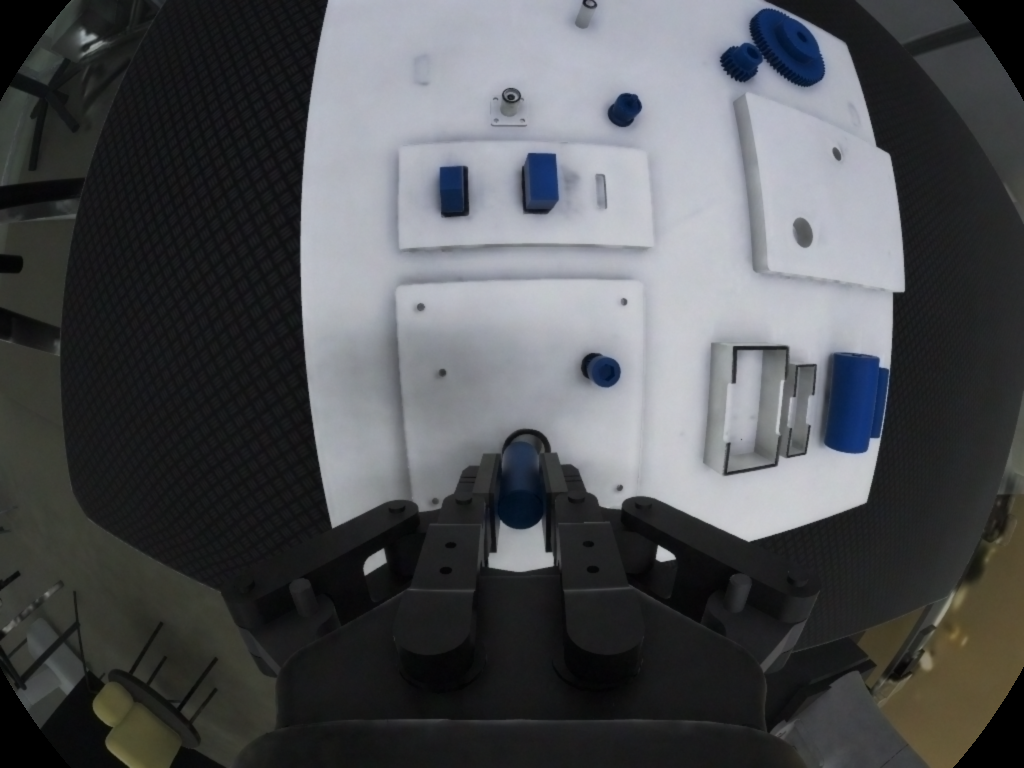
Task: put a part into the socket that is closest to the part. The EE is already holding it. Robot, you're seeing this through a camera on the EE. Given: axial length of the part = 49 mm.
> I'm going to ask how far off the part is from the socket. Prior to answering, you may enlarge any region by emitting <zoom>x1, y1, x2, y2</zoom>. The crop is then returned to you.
<zoom>430, 400, 550, 520</zoom>
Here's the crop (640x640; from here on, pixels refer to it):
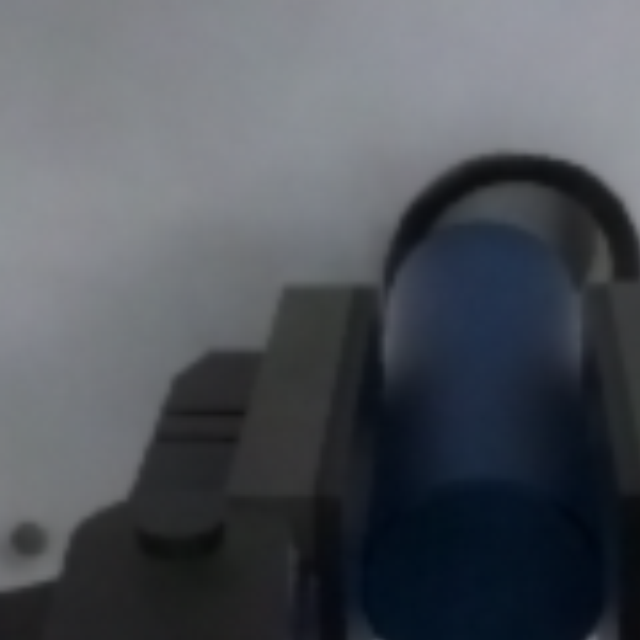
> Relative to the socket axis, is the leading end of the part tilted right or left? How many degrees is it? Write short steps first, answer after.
Leading end at (482, 306)
30 mm back along its center line: (483, 460)
If it were straight, that would be at (527, 451)
The difference has a component of 45.0 px left
At about 14.13 px/mm, that's 45.0 / 14.13 = 3.2 mm
Its back end leans asin(3.2 / 30) = 6° that way, so its leading end points right
=> right, 6°
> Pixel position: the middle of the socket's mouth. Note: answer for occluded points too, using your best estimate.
(514, 277)
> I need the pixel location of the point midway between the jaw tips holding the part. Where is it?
(482, 446)
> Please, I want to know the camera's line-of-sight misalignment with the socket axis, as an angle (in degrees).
21°
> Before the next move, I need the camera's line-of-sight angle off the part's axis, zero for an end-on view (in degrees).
22°
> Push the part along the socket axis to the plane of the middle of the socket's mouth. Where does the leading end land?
(477, 288)
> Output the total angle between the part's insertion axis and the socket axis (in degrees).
6°
